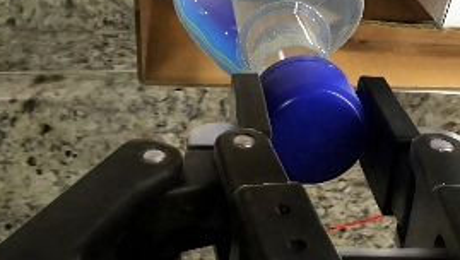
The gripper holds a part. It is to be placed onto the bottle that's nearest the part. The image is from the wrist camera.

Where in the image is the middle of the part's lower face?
(300, 103)
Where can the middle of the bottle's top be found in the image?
(293, 77)
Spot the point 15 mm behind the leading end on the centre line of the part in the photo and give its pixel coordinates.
(309, 127)
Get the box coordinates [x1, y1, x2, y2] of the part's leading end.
[248, 54, 352, 148]
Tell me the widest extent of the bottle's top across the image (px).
81
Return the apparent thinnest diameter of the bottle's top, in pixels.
67
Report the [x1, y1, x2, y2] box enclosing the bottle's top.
[253, 41, 334, 110]
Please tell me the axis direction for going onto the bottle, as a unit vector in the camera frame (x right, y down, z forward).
[-0.08, -0.54, 0.84]
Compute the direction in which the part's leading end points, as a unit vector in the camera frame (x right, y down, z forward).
[-0.04, -0.40, 0.91]
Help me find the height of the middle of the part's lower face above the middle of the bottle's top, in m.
0.0143
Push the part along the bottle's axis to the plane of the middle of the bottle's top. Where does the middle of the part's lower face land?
(292, 77)
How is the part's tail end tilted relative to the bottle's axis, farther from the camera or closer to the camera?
Closer
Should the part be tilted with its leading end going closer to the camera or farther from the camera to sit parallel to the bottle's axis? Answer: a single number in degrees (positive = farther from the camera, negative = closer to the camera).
-9
